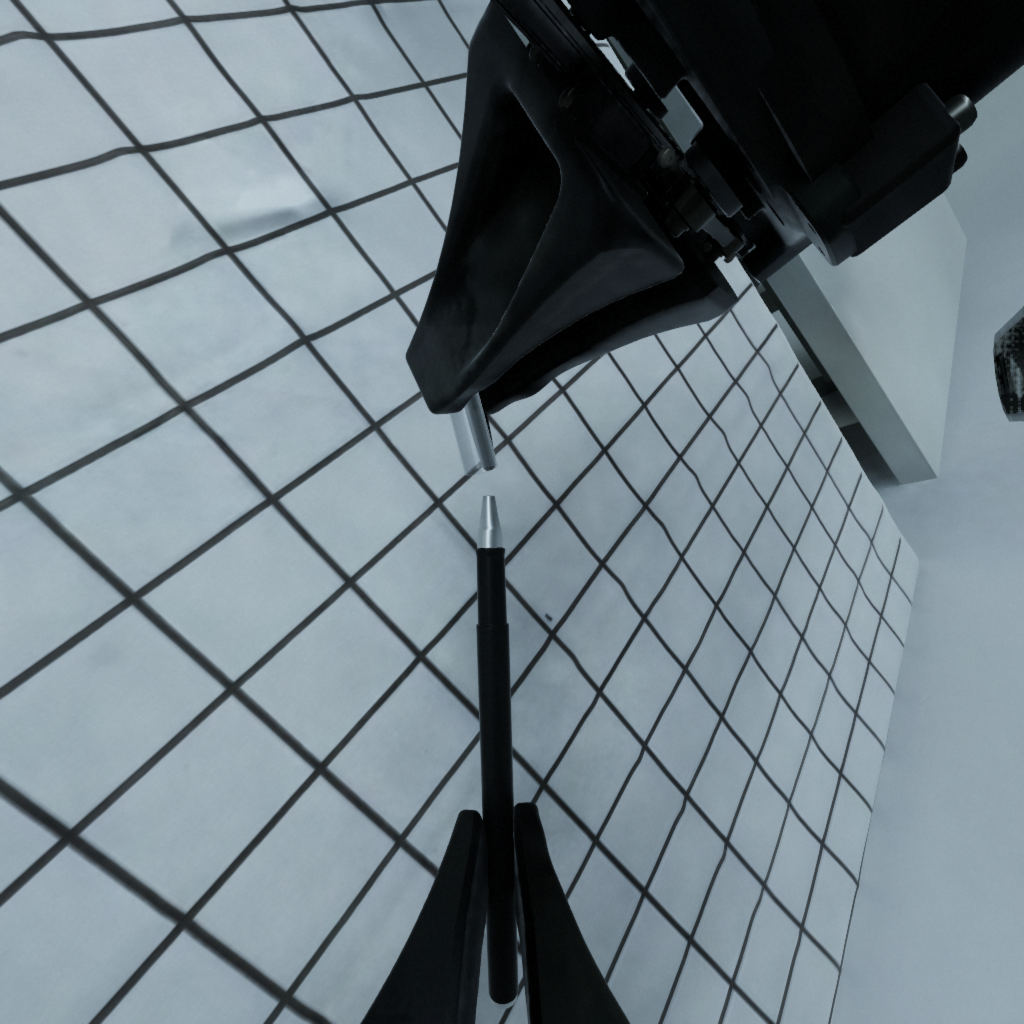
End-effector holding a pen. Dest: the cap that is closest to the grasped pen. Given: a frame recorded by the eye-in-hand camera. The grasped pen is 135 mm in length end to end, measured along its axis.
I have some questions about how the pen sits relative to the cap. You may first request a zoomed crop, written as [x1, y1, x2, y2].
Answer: [410, 450, 570, 610]
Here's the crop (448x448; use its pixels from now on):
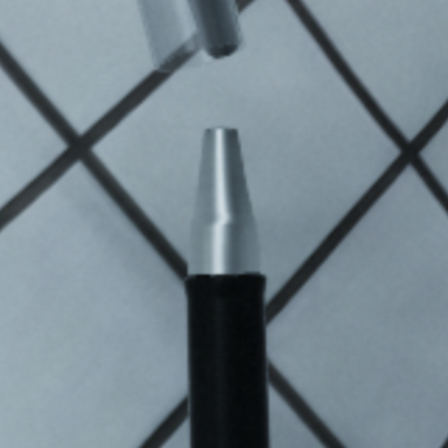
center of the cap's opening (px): x=200, y=57
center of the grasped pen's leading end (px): x=220, y=128
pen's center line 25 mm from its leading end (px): x=227, y=370
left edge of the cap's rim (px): x=157, y=68
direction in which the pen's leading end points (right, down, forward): [-0.03, -1.00, 0.09]
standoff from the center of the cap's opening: 7 mm
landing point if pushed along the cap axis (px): x=202, y=60
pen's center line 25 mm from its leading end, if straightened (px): x=281, y=362

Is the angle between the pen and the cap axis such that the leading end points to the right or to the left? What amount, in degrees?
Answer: right, 13°

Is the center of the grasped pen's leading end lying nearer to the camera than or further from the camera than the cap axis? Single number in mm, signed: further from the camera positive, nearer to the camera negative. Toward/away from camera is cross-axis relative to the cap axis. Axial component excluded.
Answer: 2
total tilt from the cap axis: 13°
